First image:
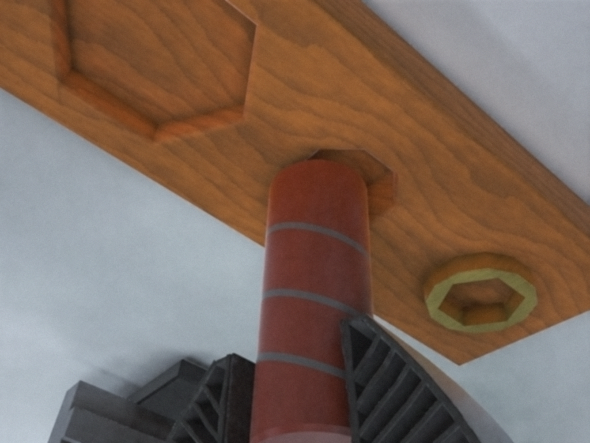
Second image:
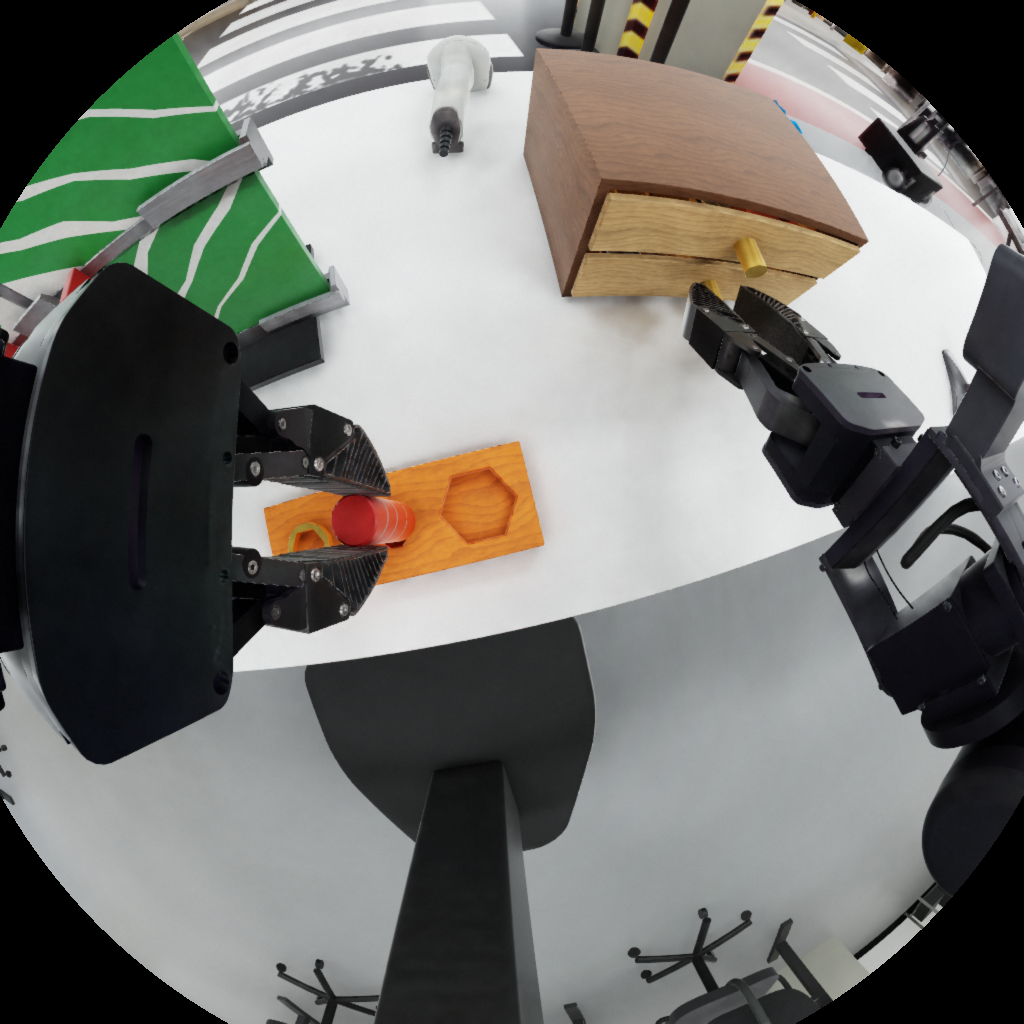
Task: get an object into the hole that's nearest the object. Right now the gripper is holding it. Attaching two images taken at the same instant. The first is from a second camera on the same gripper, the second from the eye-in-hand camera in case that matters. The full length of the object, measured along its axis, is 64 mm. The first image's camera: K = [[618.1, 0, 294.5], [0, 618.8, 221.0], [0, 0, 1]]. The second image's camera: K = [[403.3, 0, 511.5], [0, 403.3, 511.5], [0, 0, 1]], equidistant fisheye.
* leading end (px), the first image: (318, 190)
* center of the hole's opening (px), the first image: (343, 190)
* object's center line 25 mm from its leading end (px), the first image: (317, 275)
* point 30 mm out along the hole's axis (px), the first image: (338, 285)
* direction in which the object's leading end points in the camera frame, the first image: [0.03, -0.78, 0.63]
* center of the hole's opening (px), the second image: (389, 527)
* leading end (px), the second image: (397, 521)
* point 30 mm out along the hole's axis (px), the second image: (375, 527)
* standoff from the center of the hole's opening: 3 mm
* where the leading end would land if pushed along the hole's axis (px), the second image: (398, 521)
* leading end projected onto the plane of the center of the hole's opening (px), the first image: (318, 182)
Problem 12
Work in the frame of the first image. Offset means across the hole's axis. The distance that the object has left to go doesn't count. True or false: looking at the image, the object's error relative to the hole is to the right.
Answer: False
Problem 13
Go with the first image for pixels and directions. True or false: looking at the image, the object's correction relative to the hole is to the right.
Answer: True
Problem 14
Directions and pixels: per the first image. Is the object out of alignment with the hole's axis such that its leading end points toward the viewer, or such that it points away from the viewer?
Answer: toward
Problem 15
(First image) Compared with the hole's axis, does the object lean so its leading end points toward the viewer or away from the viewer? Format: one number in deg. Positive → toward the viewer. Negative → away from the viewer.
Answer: 4
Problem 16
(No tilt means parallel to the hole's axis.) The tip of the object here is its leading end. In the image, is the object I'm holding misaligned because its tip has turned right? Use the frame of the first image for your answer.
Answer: No
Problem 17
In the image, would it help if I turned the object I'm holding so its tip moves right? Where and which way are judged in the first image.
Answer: Yes
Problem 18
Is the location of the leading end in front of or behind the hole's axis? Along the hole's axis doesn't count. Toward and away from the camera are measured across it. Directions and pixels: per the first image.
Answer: in front
